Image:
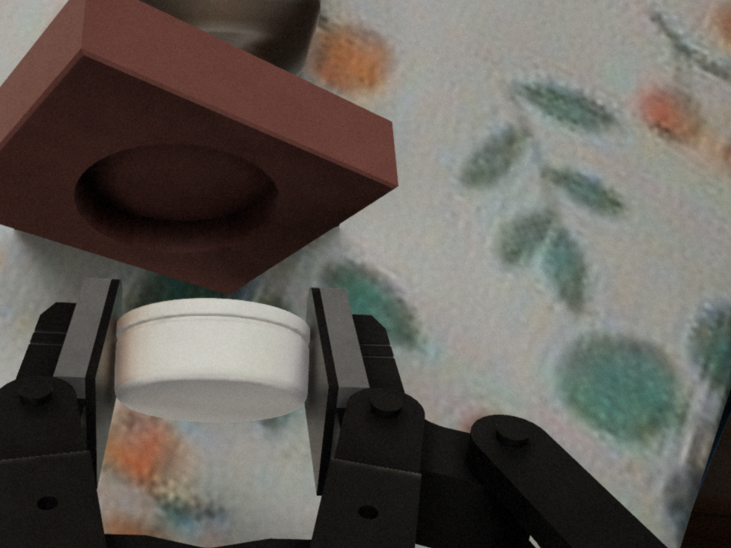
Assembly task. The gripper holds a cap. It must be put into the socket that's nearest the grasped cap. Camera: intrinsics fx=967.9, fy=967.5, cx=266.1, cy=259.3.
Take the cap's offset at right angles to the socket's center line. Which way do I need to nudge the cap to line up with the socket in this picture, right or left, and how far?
Left, 8 mm
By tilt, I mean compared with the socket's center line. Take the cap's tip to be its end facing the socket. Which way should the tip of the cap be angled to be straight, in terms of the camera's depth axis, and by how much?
Away from the camera, 7°
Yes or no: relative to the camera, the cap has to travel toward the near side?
No
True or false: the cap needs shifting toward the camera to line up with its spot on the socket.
False
